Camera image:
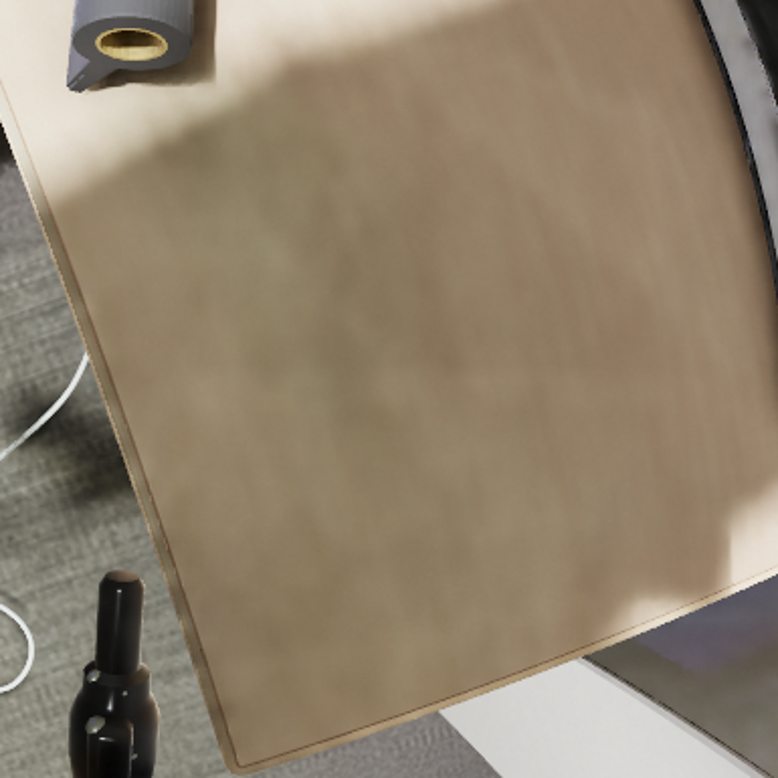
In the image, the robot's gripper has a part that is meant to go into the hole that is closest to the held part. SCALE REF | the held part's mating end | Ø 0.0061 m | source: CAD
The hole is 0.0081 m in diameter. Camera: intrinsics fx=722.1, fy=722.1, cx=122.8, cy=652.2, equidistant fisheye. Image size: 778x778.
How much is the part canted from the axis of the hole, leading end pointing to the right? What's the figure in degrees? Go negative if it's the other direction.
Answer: -0.6
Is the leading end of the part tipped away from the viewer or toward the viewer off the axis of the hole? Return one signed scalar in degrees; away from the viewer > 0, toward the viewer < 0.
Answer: -7.6
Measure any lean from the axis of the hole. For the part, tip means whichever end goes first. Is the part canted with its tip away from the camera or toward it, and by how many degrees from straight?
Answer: Tip toward the camera, 7.6°
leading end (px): (122, 574)
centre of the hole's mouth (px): (131, 44)
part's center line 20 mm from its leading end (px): (115, 709)
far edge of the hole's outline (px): (131, 58)
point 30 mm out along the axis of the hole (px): (116, 248)
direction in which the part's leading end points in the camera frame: [0.05, -0.90, -0.43]
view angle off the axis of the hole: 59.8°
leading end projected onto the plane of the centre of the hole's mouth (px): (156, 50)
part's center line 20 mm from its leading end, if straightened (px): (113, 717)
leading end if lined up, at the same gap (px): (97, 574)
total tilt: 7.6°
